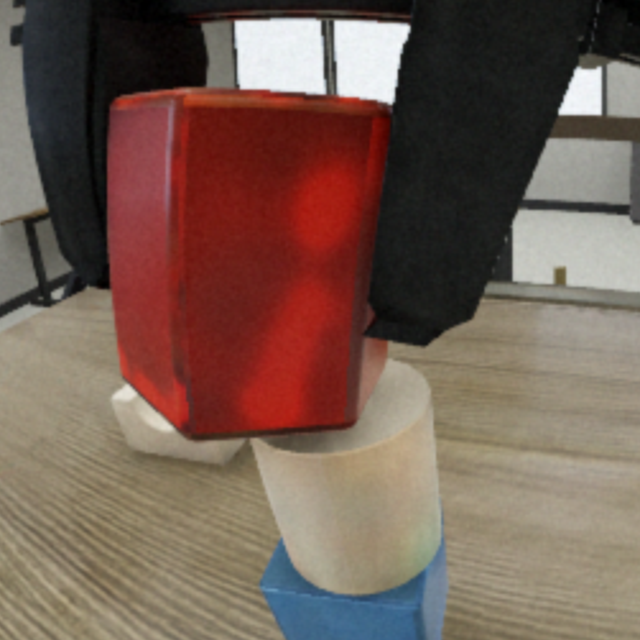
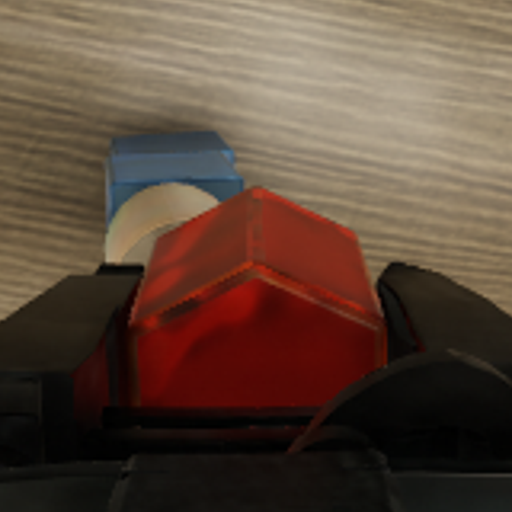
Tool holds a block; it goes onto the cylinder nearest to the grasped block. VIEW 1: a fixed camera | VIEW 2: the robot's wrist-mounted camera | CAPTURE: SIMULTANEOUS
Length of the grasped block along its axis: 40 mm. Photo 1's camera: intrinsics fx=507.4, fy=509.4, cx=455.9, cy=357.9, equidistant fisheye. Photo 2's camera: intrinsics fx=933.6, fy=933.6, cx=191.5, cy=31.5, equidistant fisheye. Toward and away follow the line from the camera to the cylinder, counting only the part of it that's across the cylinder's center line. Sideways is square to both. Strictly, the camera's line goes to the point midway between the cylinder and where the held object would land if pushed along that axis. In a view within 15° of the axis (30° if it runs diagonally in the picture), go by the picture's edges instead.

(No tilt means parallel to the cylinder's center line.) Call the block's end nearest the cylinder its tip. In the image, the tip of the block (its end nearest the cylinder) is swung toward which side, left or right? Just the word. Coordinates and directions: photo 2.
right
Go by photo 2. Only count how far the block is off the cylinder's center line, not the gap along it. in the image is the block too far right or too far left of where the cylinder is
too far right
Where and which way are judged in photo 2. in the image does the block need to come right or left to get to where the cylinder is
left
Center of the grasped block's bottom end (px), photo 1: (256,375)
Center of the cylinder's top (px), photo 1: (336,396)
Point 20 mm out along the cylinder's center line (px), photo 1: (316,268)
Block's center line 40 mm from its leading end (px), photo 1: (268,98)
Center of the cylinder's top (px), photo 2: (188,293)
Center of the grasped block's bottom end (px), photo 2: (255,287)
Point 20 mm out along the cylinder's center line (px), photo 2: (203,333)
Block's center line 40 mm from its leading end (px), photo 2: (256,391)
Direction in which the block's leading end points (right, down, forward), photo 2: [0.06, -0.12, 0.99]
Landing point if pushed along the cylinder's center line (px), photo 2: (251,280)
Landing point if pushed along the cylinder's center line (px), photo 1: (262,399)
